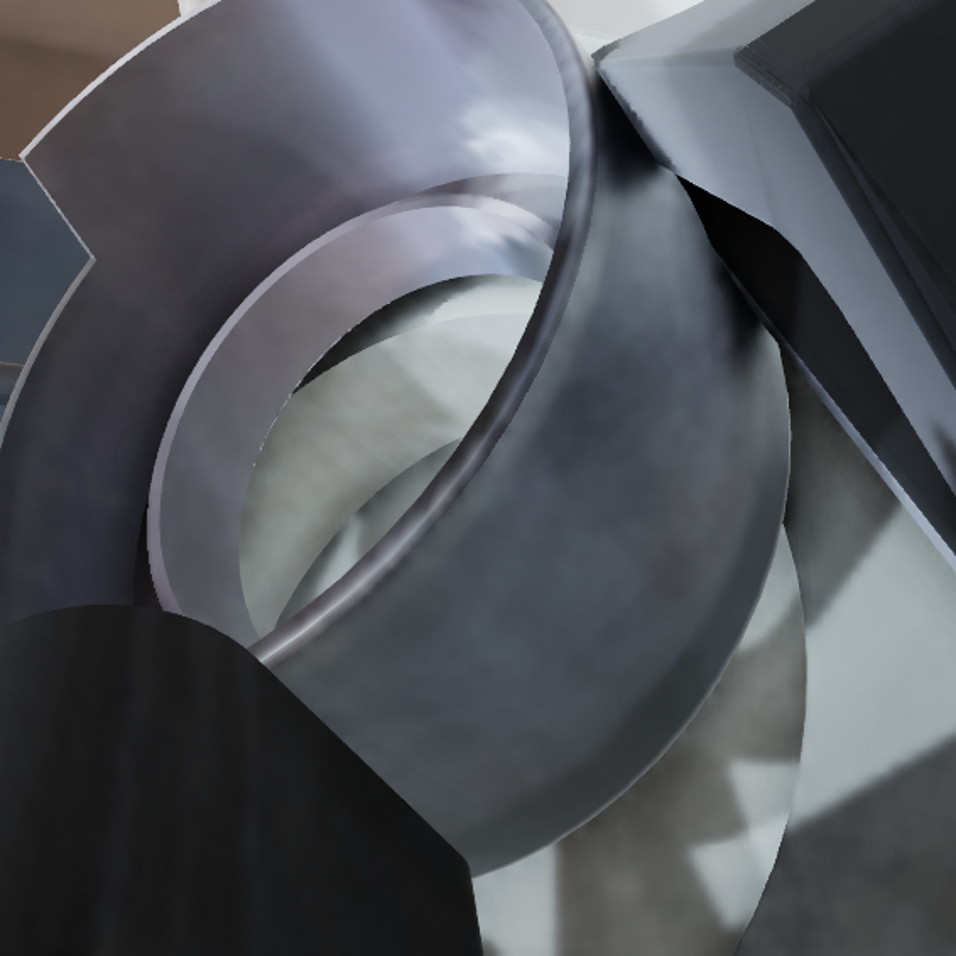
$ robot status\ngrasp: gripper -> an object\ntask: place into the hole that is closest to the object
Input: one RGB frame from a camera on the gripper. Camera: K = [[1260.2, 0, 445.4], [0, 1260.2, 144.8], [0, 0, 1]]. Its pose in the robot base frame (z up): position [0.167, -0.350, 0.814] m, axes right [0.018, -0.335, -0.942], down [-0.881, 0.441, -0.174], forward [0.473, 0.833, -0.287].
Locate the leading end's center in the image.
[429, 473]

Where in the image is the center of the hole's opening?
[404, 667]

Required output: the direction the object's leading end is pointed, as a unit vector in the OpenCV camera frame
[0.50, 0.59, 0.63]

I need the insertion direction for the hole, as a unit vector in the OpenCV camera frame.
[0.50, 0.59, 0.64]

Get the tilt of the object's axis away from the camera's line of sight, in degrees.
41 deg

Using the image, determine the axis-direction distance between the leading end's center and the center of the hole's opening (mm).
4.6 mm

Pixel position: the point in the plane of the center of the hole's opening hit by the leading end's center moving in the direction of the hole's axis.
[452, 493]

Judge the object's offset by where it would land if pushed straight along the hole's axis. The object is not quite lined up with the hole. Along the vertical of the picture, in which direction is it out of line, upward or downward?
Upward

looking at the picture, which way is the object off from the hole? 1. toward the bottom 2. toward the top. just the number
2

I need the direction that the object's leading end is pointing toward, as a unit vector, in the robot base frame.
[-0.22, 0.62, -0.76]

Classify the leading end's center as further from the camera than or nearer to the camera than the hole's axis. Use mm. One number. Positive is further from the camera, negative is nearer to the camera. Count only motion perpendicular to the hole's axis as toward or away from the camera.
6.6

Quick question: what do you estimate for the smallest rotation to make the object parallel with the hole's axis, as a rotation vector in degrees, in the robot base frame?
[1, 0, 0]

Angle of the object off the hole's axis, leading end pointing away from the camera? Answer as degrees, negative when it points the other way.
-1
